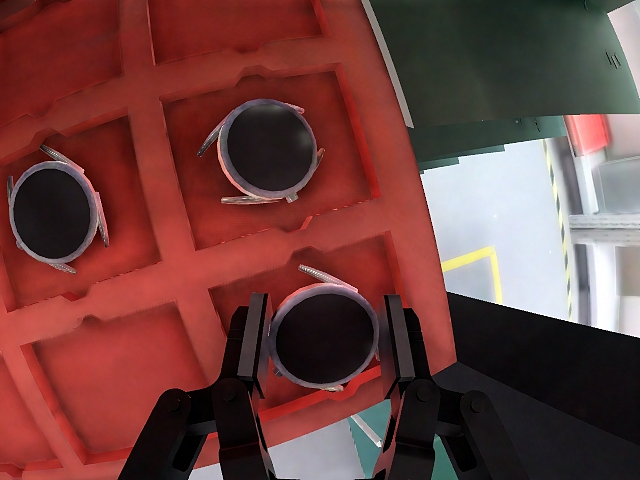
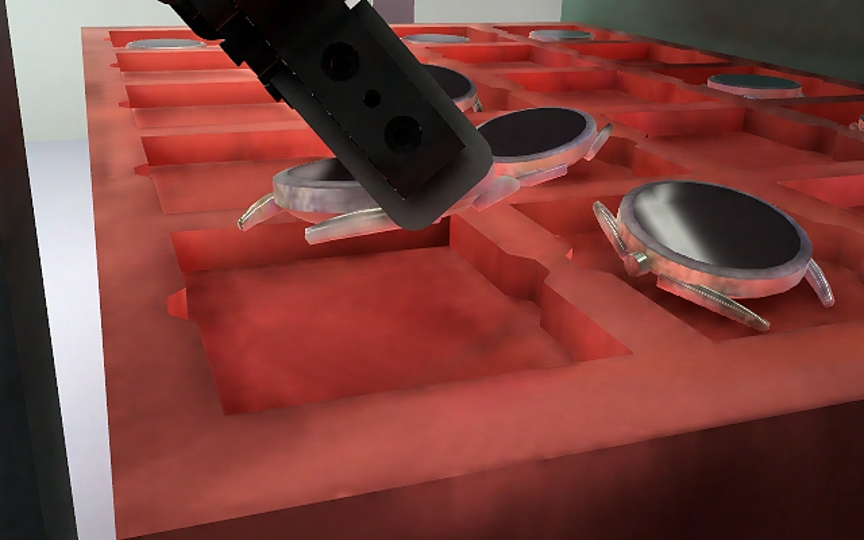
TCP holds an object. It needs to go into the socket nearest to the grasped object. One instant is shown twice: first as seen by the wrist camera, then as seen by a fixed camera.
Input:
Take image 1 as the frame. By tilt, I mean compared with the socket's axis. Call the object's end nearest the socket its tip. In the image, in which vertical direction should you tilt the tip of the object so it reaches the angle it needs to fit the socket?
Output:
Down
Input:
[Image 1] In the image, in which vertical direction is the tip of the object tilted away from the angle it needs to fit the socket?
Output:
Up
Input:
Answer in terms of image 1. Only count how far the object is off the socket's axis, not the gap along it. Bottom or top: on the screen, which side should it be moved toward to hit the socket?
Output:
bottom
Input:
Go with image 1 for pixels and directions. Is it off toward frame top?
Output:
Yes
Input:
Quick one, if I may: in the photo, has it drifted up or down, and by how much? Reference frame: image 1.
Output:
Up, 4.1 mm
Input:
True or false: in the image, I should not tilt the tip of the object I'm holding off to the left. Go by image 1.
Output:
False
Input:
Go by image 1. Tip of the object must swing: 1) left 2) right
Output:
1
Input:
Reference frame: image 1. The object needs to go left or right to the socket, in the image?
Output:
Right
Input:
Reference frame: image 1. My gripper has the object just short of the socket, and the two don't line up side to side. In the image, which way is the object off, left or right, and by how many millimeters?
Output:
Left, 6.4 mm
